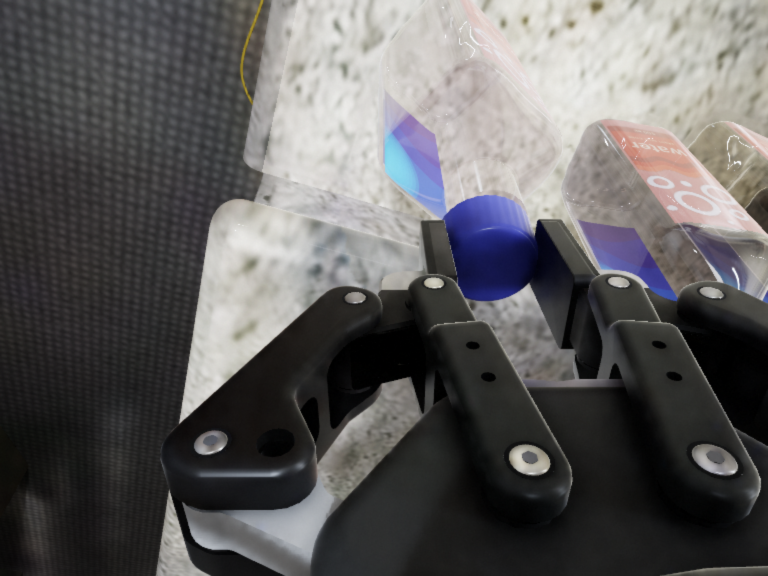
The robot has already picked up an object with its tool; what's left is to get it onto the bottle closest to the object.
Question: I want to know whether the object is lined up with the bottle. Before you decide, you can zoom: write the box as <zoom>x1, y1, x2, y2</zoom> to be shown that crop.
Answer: <zoom>410, 120, 590, 300</zoom>
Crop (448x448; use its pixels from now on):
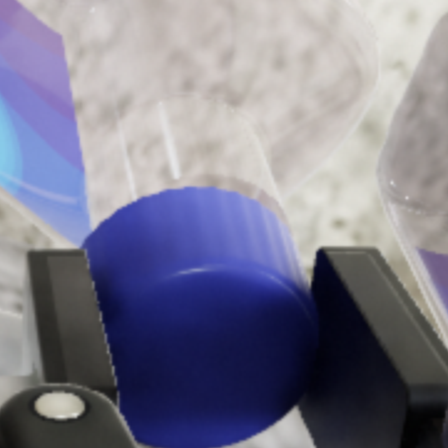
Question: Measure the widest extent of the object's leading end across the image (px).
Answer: 239 px
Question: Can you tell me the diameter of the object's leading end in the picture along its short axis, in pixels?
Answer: 190 px
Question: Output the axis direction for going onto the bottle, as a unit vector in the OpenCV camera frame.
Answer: [0.00, -0.64, 0.77]
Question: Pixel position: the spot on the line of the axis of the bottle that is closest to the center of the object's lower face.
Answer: (198, 271)
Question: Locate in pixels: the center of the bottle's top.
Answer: (194, 259)
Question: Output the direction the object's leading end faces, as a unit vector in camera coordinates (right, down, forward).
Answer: [0.00, -0.64, 0.77]
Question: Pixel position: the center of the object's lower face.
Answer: (182, 288)
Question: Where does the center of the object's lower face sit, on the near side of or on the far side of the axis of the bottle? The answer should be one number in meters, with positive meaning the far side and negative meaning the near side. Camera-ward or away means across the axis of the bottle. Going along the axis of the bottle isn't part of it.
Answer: +0.0021
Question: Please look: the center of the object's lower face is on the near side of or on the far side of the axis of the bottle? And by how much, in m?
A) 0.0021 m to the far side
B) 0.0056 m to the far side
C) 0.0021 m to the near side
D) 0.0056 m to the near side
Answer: A
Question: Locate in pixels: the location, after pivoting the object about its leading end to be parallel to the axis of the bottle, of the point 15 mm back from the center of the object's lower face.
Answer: (199, 358)
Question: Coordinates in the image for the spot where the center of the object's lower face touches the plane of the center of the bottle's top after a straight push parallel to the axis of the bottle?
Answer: (179, 276)
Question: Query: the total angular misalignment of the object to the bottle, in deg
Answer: 0°
